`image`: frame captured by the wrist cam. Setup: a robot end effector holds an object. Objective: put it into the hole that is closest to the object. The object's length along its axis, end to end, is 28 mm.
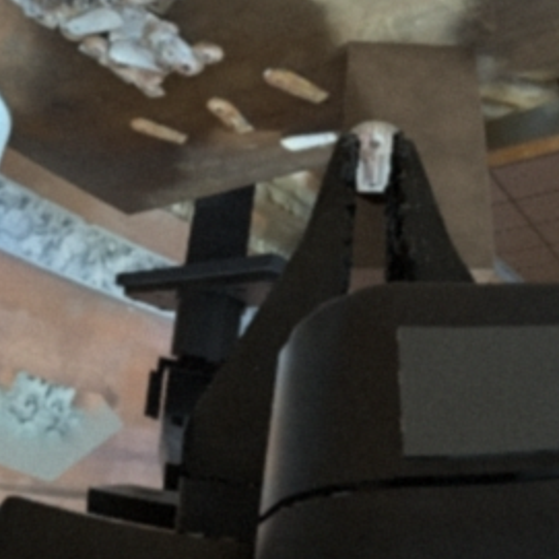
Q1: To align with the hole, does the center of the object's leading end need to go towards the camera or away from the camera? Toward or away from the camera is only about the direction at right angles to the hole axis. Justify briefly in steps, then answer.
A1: Leading end at x=370, y=190, hole at x=378, y=197
Gap along the axis ≈ 24.4 mm
Pushed straight in, it lands at x=367, y=224
Its miss has a component of 28.2 px towards the camera
Scale that way ≈ 3.02 px/mm
Offset = 28.2 / 3.02 = 9.3 mm
Final answer: Away
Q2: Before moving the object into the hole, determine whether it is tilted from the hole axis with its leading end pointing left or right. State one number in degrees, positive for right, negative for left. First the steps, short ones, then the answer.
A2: Leading end at x=370, y=190
20 mm back along its center line: x=374, y=144
If it were straight, that would be at x=374, y=153
The difference has a component of 1.4 px left
At about 4.3 px/mm, that's 1.4 / 4.3 = 0.3 mm
Its tail end leans asin(0.3 / 20) = 1° that way, so its leading end points right
Final answer: 1
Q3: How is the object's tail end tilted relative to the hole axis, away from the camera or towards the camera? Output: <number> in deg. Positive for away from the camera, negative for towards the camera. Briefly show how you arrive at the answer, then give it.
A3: If it were straight, the object would be seen about 25° from end-on
It's seen about 32° from end-on
Its tail end leans 32 - 25 = 7° away from the camera, so its leading end points towards the camera
Final answer: 7
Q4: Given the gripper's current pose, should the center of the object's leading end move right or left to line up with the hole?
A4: Right
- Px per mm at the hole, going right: 3.3
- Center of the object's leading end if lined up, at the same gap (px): x=383, y=160
